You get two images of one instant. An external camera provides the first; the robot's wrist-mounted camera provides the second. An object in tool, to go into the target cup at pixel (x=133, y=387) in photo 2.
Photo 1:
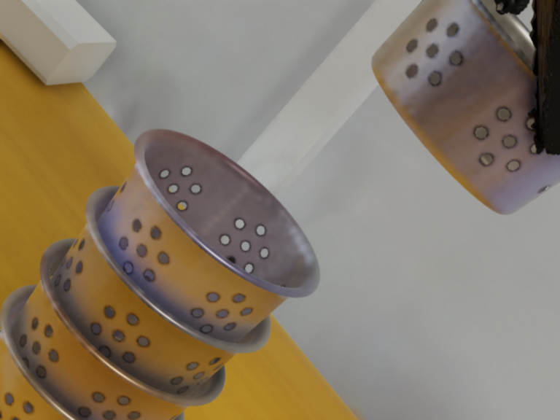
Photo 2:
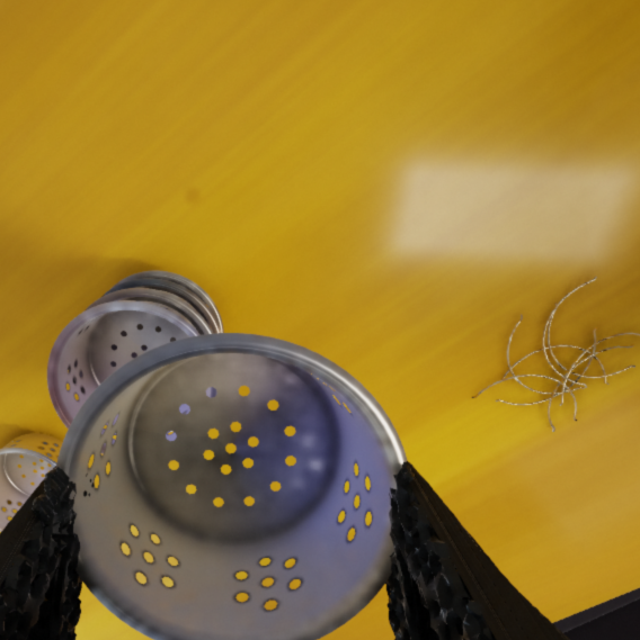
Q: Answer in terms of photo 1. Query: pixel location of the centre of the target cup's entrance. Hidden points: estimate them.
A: (231, 209)
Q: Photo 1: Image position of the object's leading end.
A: (438, 137)
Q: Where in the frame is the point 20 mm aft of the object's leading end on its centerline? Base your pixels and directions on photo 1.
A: (492, 91)
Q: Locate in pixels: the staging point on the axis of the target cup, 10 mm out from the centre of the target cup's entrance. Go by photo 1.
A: (251, 187)
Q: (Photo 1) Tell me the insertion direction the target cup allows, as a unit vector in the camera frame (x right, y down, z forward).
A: [-0.62, 0.70, 0.34]
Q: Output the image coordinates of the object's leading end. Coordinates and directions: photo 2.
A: (230, 447)
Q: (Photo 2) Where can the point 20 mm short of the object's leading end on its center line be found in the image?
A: (230, 478)
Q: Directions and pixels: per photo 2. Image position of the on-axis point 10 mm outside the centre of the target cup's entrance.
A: (128, 397)
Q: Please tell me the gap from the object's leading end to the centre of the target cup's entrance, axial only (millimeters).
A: 69.3
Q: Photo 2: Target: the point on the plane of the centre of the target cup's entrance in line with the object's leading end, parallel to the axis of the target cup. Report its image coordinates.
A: (232, 363)
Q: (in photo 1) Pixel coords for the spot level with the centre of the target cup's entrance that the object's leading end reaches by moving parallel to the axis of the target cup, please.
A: (285, 305)
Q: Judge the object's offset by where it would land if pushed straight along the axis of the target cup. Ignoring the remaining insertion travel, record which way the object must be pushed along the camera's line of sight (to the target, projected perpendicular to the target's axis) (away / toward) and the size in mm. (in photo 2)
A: Away, 22.8 mm
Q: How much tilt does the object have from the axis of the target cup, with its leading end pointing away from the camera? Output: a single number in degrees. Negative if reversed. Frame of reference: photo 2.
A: 8
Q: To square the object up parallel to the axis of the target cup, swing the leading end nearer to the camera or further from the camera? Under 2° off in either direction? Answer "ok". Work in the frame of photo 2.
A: Nearer
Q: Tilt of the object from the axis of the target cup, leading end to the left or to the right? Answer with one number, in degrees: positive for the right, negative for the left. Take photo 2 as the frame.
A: 2
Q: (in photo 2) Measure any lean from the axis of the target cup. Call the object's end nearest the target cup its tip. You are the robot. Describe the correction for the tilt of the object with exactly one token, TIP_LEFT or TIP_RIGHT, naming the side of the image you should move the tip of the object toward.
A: TIP_LEFT
